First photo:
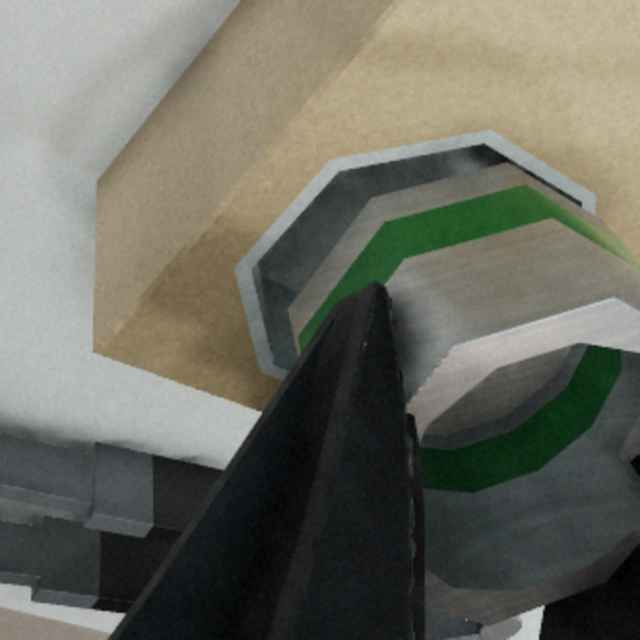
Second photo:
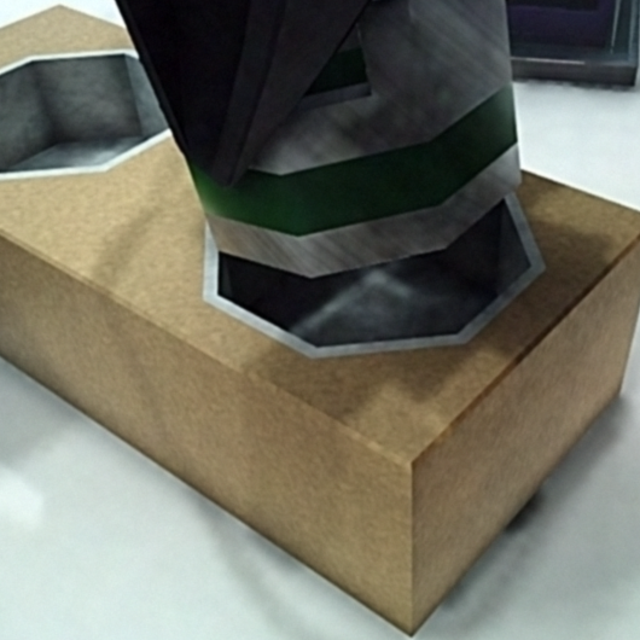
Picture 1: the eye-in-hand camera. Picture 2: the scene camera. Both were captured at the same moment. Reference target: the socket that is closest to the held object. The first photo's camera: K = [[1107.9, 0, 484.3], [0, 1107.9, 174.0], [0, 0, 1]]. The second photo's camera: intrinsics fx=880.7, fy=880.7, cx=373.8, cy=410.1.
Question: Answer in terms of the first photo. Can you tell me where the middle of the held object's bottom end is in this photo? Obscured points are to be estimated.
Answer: (456, 316)

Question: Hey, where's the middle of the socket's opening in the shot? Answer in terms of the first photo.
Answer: (425, 284)

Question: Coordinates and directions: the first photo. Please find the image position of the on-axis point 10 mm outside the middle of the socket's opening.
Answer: (442, 338)

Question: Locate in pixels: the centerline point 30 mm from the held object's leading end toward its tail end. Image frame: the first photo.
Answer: (547, 474)

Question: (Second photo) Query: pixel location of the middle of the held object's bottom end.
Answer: (363, 190)

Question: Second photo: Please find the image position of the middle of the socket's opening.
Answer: (369, 242)

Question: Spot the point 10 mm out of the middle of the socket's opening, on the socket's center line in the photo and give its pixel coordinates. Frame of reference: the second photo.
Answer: (366, 181)

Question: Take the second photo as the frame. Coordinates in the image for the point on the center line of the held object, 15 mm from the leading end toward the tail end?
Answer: (340, 85)

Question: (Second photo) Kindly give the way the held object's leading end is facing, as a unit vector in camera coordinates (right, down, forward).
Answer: [0.19, 0.75, 0.64]

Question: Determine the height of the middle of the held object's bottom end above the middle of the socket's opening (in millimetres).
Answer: 7.1 mm

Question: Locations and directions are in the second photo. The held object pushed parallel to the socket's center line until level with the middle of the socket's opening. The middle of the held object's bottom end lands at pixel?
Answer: (364, 232)

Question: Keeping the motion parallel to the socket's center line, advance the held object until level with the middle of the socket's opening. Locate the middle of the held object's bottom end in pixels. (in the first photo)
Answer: (444, 279)

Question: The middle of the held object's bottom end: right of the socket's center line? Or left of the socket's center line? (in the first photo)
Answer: Right

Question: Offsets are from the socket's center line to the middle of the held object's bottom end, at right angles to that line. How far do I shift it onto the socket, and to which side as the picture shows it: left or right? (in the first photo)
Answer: 2.6 mm to the left

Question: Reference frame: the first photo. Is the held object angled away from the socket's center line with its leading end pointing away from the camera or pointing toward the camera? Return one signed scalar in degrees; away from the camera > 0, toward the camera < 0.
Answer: 8

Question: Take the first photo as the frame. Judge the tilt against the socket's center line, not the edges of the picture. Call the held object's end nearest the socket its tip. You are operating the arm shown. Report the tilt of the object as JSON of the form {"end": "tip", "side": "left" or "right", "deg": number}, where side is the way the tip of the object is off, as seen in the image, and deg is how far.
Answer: {"end": "tip", "side": "left", "deg": 7}
